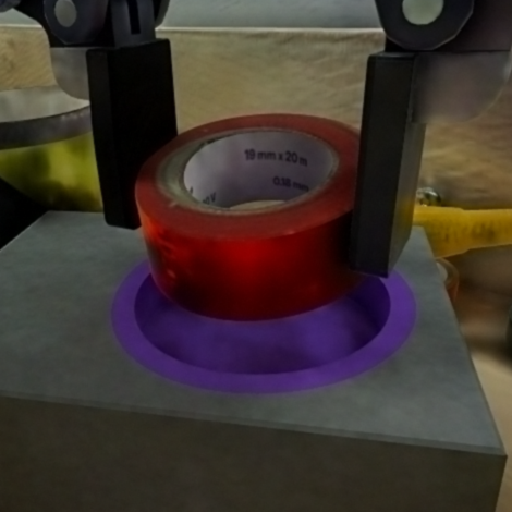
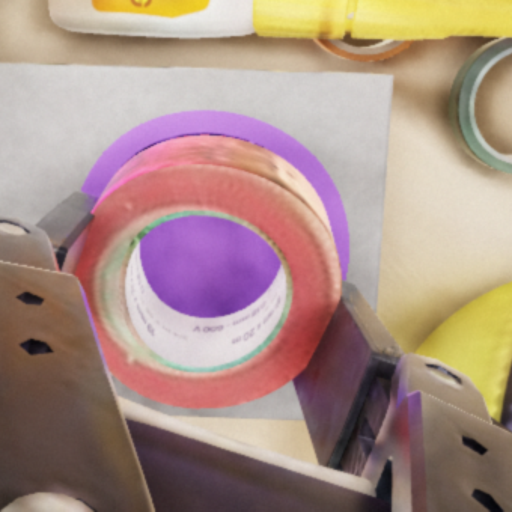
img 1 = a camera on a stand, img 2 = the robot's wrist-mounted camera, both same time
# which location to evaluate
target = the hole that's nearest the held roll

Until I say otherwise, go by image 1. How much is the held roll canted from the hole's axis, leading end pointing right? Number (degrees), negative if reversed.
5
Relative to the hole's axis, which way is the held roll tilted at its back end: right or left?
left
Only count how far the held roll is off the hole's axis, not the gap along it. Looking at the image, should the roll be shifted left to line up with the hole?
Yes
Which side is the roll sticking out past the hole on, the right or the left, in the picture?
right
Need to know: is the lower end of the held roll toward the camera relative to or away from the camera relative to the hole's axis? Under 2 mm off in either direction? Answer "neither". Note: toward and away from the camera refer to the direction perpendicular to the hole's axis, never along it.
away
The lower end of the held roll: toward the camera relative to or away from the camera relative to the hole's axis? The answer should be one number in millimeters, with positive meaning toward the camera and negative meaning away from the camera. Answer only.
-4.1
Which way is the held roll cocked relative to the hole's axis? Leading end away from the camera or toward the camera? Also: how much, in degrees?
away, 11°
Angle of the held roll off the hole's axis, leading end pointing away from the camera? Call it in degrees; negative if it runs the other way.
11
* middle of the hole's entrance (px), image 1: (257, 292)
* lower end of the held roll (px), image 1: (261, 239)
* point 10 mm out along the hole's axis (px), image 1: (256, 250)
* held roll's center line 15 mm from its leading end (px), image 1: (255, 179)
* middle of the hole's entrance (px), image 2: (205, 256)
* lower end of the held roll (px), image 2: (208, 252)
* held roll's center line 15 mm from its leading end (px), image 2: (203, 290)
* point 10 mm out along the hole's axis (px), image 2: (205, 270)
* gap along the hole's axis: 10.7 mm
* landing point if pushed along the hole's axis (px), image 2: (208, 238)
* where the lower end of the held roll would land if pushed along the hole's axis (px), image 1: (261, 283)
